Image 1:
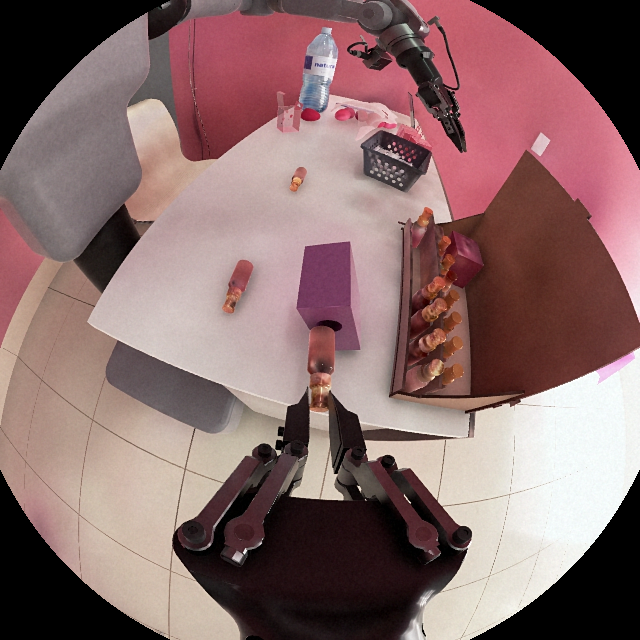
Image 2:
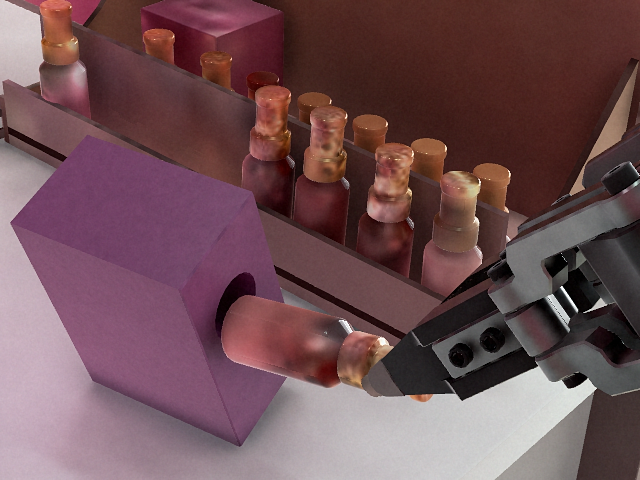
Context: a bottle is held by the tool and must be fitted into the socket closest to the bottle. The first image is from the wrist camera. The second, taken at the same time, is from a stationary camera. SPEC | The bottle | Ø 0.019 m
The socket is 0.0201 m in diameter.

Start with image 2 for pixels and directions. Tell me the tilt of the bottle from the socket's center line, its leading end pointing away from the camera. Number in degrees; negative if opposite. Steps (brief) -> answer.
If it were straight, the bottle would be seen about 63° from end-on
It's seen about 59° from end-on
Its back end leans 63 - 59 = 4° toward the camera, so its leading end points away from the camera
Final answer: 4
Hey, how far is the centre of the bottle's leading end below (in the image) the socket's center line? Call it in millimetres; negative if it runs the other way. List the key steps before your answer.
Leading end at [237, 327], socket at [235, 306]
Gap along the axis ≈ 3.6 mm
Pushed straight in, it lands at [227, 322]
Its miss has a component of 18.4 px down in the image
Scale that way ≈ 3.62 px/mm
Offset = 18.4 / 3.62 = 5.1 mm
Final answer: 5.1
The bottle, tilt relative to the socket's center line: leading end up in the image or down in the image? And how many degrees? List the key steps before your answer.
Leading end at [237, 327]
30 mm back along its center line: [331, 351]
If it were straight, that would be at [331, 364]
The difference has a component of 12.2 px up in the image
At about 3.79 px/mm, that's 12.2 / 3.79 = 3.2 mm
Its back end leans asin(3.2 / 30) = 6° that way, so its leading end points down in the image
Final answer: down, 6°
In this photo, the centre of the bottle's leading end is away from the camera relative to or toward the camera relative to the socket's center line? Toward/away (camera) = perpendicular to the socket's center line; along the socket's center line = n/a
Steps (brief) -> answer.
Image 2: leading end at [237, 327], socket at [235, 306]
Image 1: leading end at [322, 331], socket at [328, 326]
Let g be the gap along the axis, d the offset away from image 2's camera, and s the offset downward in image 2
s ≈ 5.1 mm
In image 2 it looks 2.6 mm out along the axis: 0.89 g + 0.46 d = 2.6
In image 1 it looks -4.7 mm across the axis (right is positive): 0.65 d - 0.76 s = -4.7
Solving: g = 3.6 mm, d = -1.3 mm
Final answer: toward
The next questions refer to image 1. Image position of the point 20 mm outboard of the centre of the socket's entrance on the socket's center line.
[327, 351]
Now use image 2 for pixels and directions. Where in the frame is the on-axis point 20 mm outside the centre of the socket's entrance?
[297, 330]
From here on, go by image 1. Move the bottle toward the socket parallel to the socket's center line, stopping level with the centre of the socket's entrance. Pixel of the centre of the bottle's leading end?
[322, 327]
